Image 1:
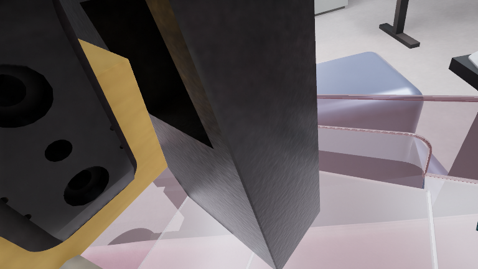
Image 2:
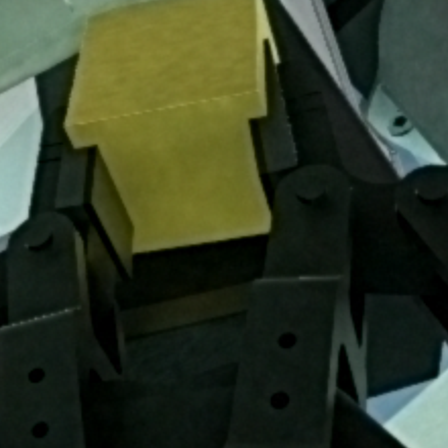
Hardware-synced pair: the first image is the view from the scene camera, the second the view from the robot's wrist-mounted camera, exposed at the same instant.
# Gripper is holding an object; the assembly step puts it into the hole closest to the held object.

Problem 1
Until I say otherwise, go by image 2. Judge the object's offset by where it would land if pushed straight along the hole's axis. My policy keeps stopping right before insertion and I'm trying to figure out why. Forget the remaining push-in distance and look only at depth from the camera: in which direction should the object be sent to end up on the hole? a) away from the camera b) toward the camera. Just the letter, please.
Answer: b
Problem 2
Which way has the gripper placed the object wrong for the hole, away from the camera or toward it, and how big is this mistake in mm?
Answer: Away from the camera, 3.6 mm.
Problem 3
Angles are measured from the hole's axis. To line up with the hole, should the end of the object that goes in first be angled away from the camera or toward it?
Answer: toward
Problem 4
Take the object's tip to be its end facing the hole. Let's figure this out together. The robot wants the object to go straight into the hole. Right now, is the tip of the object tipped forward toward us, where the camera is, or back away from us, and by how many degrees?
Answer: Back away from us, 4 degrees.
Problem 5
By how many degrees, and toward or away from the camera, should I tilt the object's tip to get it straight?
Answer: 4 degrees, toward the camera.
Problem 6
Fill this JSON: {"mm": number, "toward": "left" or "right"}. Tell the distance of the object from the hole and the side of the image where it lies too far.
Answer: {"mm": 6.5, "toward": "right"}
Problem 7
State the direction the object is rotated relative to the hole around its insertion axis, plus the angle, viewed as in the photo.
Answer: clockwise, 17°
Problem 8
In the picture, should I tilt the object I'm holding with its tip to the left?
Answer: Yes
